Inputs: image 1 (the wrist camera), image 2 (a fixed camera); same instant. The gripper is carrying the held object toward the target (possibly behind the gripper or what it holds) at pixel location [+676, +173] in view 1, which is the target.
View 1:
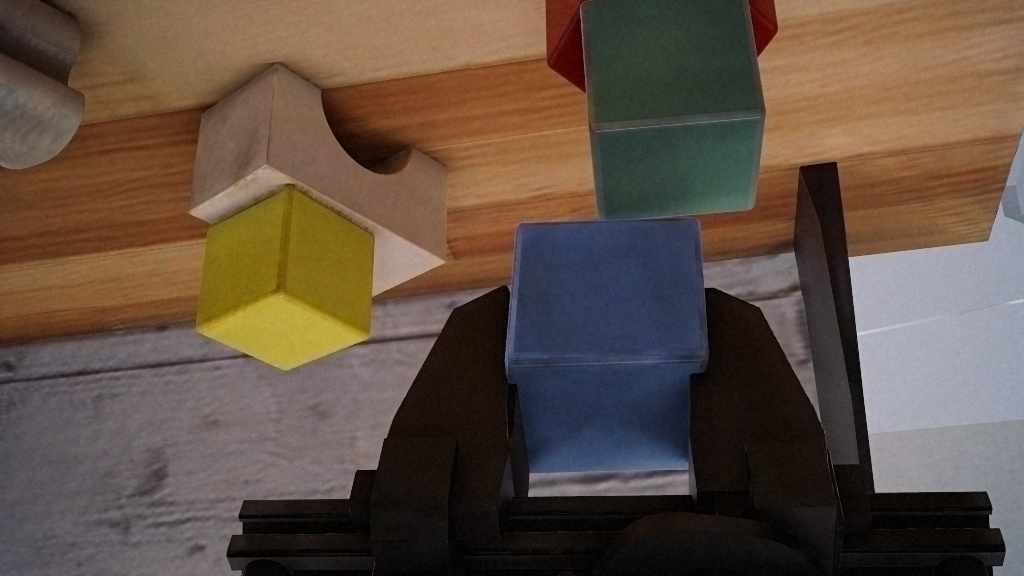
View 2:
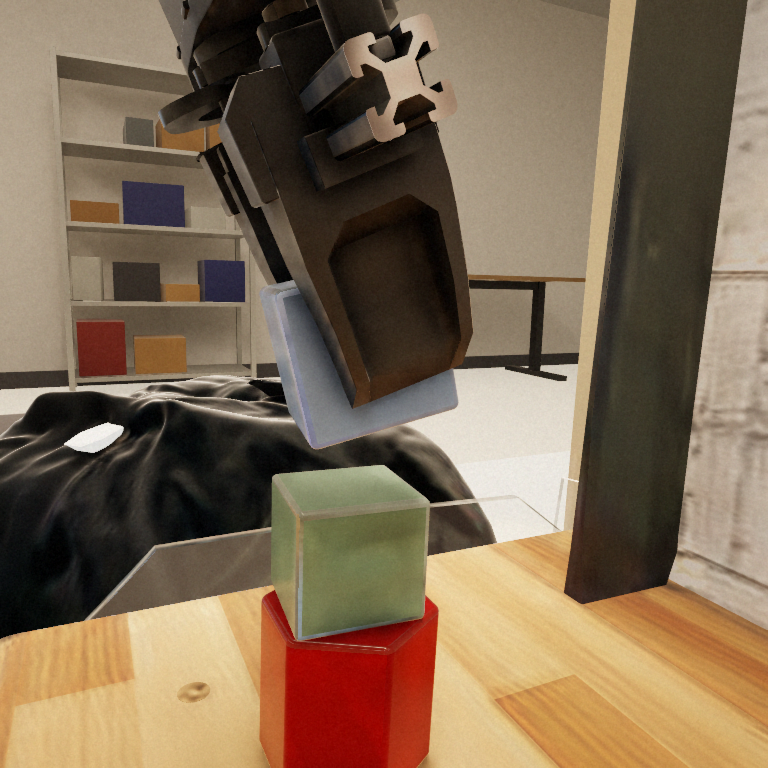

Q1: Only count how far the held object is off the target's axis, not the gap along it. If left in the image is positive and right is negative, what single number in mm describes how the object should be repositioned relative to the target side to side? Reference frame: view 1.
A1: -13.5 mm
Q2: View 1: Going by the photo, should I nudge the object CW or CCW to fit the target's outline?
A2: Nudge it 3° CCW.
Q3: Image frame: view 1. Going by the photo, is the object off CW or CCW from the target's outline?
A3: It's off 3° CW.
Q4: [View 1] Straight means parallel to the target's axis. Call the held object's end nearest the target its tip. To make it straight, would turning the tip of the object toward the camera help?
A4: Yes
